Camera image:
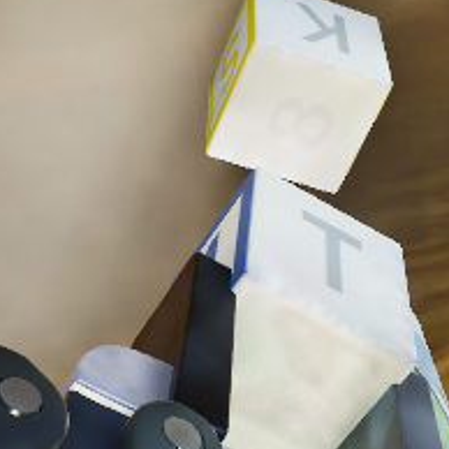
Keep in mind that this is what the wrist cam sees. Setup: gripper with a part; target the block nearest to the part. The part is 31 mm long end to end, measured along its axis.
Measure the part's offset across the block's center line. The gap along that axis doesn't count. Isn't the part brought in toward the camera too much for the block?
No

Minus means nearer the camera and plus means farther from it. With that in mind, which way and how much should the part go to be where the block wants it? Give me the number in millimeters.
-7 mm

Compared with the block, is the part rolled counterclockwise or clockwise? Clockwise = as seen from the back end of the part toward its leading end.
Clockwise

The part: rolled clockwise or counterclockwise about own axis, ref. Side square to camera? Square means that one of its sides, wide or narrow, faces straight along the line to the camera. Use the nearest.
Clockwise

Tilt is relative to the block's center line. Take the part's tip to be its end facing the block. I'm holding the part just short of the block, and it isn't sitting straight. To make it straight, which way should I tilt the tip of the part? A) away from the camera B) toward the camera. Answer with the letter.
B

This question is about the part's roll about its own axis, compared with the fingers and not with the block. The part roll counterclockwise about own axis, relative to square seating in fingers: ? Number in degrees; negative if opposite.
0.4

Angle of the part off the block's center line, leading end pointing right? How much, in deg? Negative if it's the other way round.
2.6

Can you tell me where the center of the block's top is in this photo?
(297, 121)

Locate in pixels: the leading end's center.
(284, 264)

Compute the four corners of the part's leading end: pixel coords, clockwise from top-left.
(255, 161), (403, 244), (310, 360), (168, 285)

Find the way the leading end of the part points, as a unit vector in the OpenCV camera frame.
[0.05, -0.40, 0.92]

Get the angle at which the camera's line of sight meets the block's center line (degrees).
33.5

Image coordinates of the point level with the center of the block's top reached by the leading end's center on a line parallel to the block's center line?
(277, 151)

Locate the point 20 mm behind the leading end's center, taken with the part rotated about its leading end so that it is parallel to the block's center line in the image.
(288, 349)

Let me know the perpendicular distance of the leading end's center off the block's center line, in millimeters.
8
